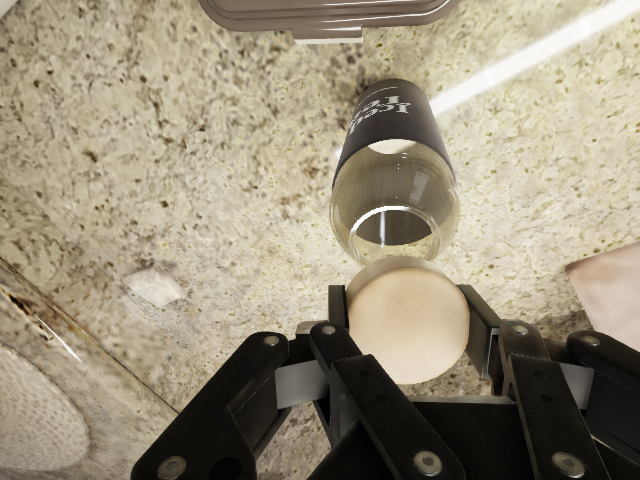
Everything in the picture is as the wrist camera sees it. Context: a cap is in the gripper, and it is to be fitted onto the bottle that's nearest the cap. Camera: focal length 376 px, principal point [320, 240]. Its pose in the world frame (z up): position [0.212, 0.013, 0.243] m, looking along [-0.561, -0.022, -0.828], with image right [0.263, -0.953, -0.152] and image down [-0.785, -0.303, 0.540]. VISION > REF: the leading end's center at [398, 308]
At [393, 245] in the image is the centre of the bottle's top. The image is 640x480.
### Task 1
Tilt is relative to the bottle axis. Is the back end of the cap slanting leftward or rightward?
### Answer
It slants rightward.
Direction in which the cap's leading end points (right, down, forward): [0.02, -0.22, 0.97]
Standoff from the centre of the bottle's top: 19.1 mm
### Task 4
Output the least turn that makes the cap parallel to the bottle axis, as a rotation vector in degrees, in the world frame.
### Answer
[-2, -22, 0]
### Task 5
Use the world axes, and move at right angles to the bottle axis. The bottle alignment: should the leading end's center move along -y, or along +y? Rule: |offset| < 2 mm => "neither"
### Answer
+y
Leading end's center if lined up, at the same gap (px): [393, 270]
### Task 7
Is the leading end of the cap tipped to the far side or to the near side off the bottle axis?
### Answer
Far side
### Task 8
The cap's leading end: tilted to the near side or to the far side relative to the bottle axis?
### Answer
Far side
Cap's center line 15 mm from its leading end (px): [404, 322]
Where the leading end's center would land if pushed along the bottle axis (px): [397, 281]
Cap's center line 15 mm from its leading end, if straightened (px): [398, 333]
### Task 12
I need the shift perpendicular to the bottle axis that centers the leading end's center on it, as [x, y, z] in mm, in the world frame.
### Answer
[18.6, 9.4, 0.0]
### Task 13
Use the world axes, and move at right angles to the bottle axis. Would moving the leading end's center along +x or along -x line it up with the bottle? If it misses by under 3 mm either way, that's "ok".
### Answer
+x
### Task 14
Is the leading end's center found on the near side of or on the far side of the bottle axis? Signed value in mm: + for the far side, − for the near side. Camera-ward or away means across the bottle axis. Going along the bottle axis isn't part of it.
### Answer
20.8
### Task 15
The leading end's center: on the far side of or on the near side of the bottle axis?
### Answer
Far side
